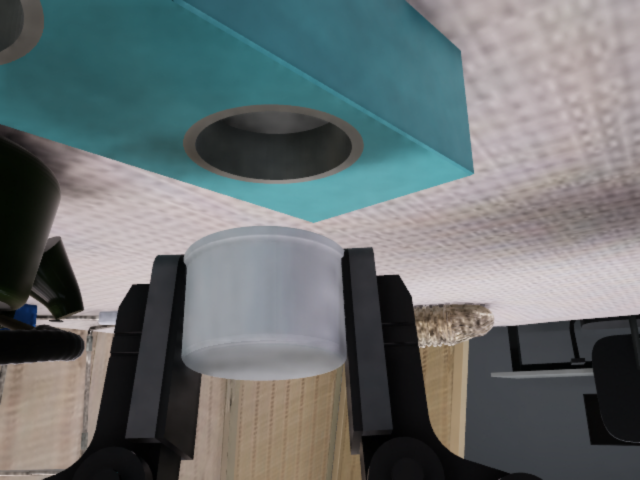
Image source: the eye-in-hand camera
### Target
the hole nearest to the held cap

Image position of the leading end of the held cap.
(266, 262)
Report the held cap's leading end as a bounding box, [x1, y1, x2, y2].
[183, 224, 347, 291]
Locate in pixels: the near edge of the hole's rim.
(275, 111)
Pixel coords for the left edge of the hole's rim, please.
(195, 149)
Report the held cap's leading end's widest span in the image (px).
164
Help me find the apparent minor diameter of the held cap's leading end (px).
66
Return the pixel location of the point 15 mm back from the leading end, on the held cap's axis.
(266, 331)
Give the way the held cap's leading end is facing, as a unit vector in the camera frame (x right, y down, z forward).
[-0.03, -0.90, 0.44]
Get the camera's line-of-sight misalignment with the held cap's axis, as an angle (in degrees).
66
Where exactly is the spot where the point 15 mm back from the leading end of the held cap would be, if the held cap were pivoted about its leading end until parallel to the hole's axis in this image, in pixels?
(266, 333)
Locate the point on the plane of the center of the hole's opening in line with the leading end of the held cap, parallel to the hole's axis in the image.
(267, 149)
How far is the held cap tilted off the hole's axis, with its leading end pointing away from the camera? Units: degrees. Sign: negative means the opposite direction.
10
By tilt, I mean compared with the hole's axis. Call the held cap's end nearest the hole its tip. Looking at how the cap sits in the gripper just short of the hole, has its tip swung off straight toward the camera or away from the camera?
Its tip has swung 10° away from the camera.
